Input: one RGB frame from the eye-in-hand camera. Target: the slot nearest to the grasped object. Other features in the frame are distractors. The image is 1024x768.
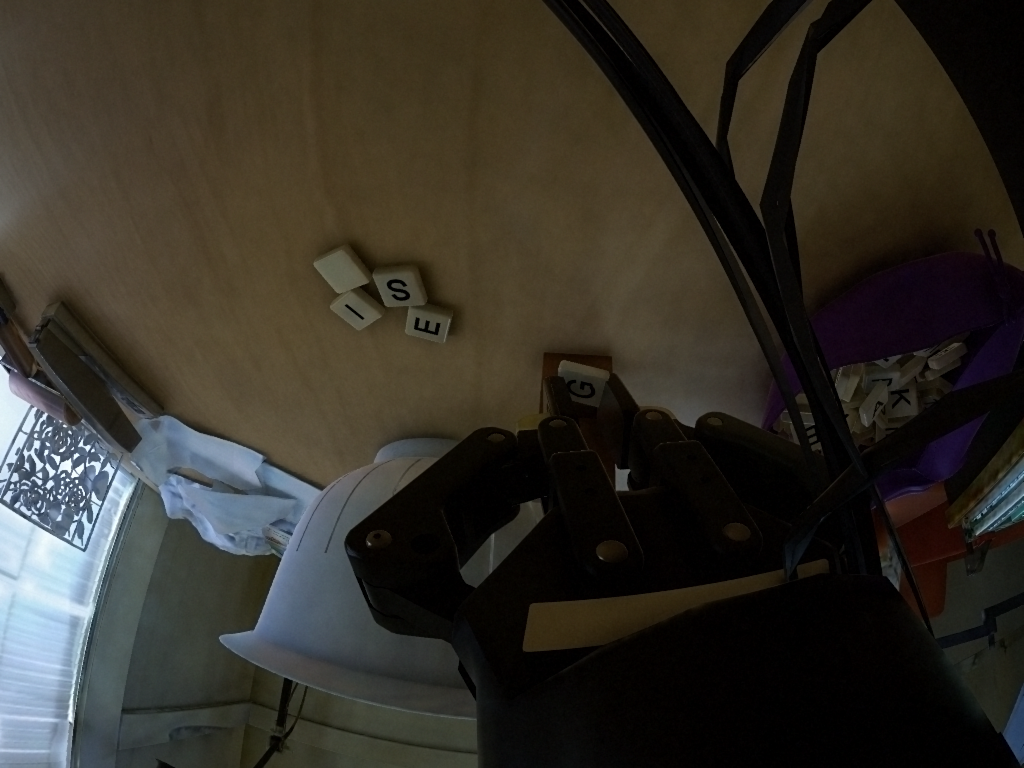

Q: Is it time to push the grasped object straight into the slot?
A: No. Roll the grasped object 14° counterclockwise, as seen from its tail end. Then slide it straight in.

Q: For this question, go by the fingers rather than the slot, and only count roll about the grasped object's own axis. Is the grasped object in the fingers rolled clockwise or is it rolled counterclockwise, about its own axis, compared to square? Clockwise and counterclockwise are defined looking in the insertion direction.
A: Clockwise

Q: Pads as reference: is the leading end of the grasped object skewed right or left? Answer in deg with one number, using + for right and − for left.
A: +2

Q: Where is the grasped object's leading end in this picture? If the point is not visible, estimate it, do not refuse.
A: (580, 399)

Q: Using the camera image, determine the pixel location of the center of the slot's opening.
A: (577, 411)

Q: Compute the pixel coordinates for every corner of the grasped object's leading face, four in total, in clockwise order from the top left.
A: (559, 388), (604, 400), (601, 409), (556, 397)

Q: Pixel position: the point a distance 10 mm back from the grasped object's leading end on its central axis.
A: (582, 384)

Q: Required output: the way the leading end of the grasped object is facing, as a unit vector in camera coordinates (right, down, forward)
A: [0.05, 0.61, 0.79]

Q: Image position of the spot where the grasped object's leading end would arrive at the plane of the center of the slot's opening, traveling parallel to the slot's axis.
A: (578, 411)

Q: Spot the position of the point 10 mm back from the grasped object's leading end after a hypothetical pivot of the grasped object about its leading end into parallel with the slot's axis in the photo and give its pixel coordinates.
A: (582, 384)
